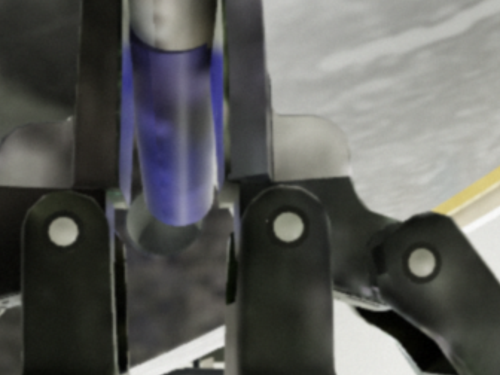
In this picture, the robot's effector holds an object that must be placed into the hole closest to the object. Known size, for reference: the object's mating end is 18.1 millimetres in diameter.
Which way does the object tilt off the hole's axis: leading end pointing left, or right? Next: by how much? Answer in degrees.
Left, 3 deg

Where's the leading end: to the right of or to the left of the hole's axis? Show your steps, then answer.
Leading end at (178, 196), hole at (164, 219)
Gap along the axis ≈ 15.6 mm
Pushed straight in, it lands at (182, 216)
Its miss has a component of 18.4 px right
Scale that way ≈ 3.6 px/mm
Offset = 18.4 / 3.6 = 5.1 mm
Final answer: Right

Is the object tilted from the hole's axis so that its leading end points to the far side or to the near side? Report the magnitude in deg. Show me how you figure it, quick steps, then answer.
Leading end at (178, 196)
50 mm back along its center line: (167, 68)
If it were straight, that would be at (162, 98)
The difference has a component of 30.2 px to the far side
At about 4.39 px/mm, that's 30.2 / 4.39 = 6.9 mm
Its rear end leans asin(6.9 / 50) = 8° that way, so its leading end points to the near side
Final answer: Near side, 8 deg

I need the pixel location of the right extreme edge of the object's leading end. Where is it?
(213, 190)
